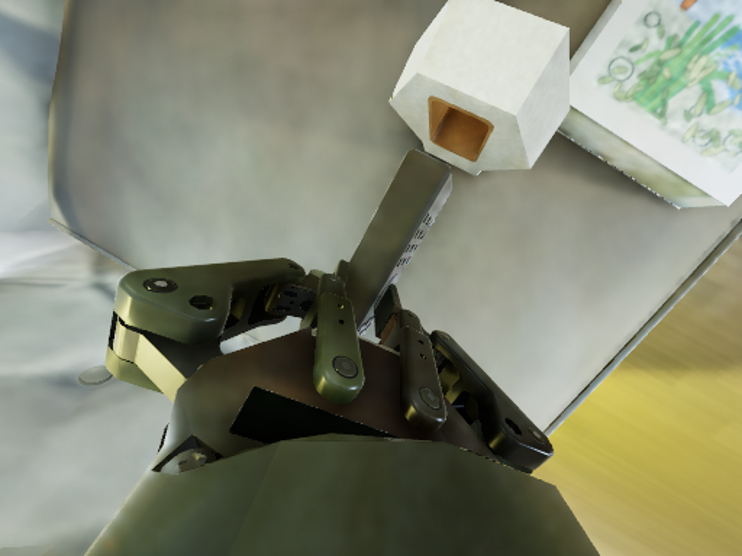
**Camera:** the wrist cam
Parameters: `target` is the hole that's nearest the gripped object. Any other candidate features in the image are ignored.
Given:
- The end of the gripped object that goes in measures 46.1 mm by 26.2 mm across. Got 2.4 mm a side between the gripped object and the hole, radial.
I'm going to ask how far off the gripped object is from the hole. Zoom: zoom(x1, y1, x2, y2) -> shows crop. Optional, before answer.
zoom(210, 0, 550, 340)
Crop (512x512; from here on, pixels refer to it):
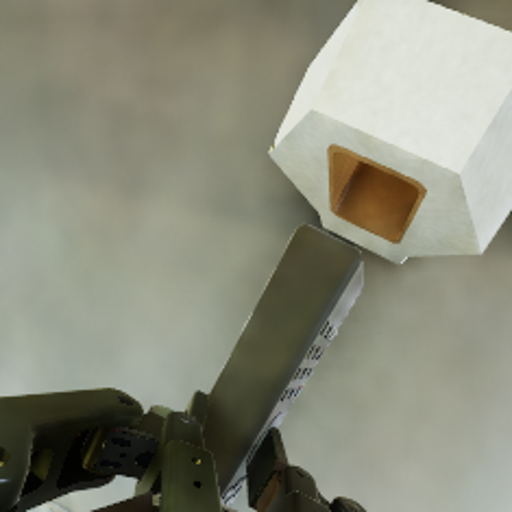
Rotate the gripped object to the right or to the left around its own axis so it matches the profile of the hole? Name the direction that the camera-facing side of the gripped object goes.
Right
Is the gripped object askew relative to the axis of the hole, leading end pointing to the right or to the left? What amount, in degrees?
Right, 1°
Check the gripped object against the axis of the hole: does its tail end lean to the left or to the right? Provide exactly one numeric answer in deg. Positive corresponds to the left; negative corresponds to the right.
1
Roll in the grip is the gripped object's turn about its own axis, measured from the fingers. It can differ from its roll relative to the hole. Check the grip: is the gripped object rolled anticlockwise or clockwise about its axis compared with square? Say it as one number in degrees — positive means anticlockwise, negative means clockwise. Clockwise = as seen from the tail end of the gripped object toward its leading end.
25
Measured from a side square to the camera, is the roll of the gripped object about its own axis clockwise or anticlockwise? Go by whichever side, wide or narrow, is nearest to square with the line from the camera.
Anticlockwise
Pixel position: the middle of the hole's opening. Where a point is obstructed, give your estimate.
[369, 202]
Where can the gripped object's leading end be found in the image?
[338, 253]
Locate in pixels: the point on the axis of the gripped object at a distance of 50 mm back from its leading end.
[274, 364]
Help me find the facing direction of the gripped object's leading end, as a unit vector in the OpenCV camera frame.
[0.47, -0.83, -0.29]
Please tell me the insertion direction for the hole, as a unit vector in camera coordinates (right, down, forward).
[0.47, -0.85, -0.26]
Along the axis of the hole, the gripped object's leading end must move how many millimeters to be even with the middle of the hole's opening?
20.1 mm
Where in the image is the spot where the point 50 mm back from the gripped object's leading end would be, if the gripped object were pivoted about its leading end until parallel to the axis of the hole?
[275, 365]
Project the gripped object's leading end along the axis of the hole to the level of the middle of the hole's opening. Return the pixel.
[366, 201]
